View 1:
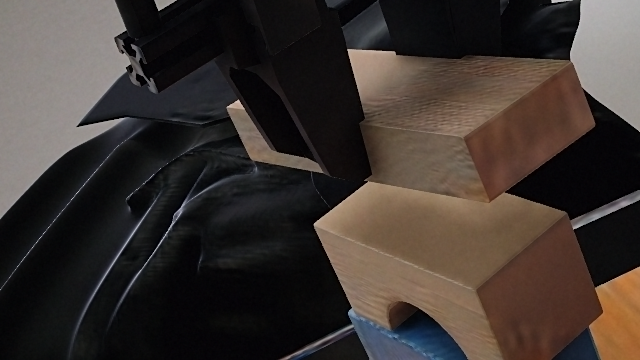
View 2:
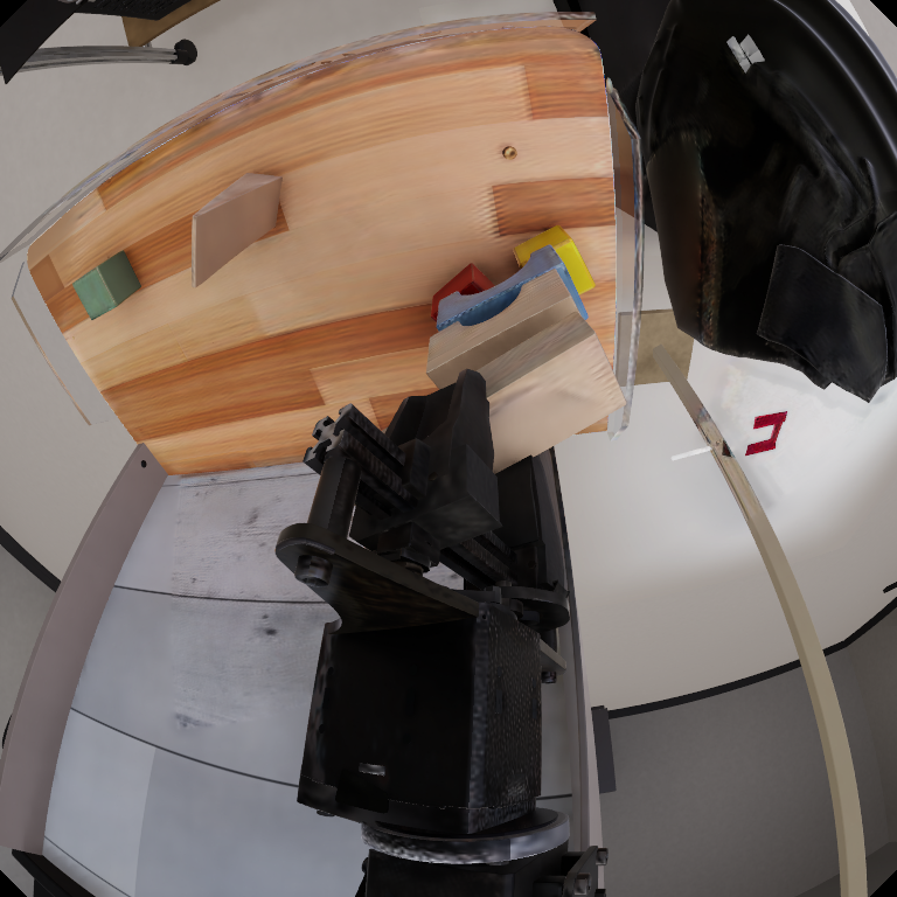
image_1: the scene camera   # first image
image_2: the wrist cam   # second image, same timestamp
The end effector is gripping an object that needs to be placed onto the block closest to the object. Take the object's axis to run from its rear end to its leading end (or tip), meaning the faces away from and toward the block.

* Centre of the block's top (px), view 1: [433, 217]
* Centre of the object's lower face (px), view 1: [407, 145]
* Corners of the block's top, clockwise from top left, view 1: [309, 224], [397, 156], [570, 210], [475, 290]
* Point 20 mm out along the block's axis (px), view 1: [403, 147]
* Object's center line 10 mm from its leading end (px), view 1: [389, 104]
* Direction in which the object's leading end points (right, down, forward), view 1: [0.39, 0.86, 0.34]
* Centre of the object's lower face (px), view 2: [470, 418]
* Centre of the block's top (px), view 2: [514, 364]
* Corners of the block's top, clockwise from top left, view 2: [424, 373], [571, 294], [603, 357], [466, 424]
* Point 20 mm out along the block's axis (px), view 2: [521, 396]
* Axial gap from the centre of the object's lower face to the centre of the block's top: 29.4 mm
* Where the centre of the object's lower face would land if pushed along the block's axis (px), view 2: [468, 368]
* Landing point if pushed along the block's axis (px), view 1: [451, 253]
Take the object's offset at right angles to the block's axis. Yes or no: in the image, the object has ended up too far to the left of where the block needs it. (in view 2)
Yes
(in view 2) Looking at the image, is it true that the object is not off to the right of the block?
Yes
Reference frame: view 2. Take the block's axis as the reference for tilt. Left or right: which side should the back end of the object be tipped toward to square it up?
Left
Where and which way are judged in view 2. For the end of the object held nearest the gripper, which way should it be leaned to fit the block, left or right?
left
